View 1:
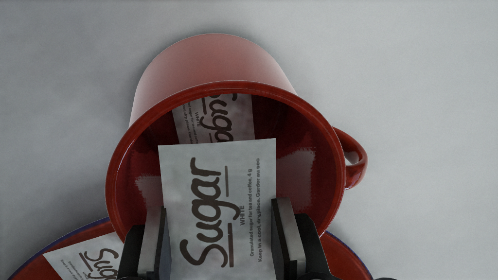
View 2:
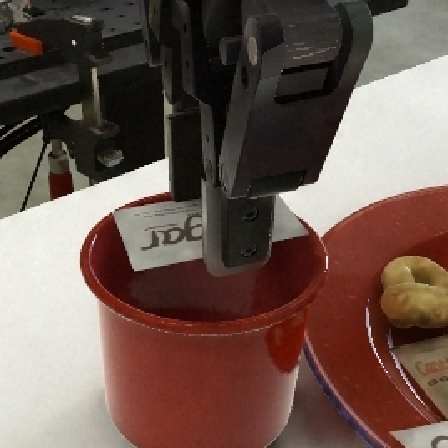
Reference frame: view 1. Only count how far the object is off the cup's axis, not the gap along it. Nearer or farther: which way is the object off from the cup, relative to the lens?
Nearer
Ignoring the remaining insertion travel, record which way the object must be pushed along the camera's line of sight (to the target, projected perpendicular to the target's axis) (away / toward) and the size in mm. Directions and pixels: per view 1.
Away, 3 mm
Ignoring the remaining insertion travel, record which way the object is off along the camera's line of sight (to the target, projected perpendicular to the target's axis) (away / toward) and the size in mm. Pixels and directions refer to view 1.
Toward, 3 mm
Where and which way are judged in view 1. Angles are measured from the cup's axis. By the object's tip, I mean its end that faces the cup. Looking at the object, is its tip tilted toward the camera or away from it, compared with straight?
away
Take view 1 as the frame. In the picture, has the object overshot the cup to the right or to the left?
It has overshot to the left.
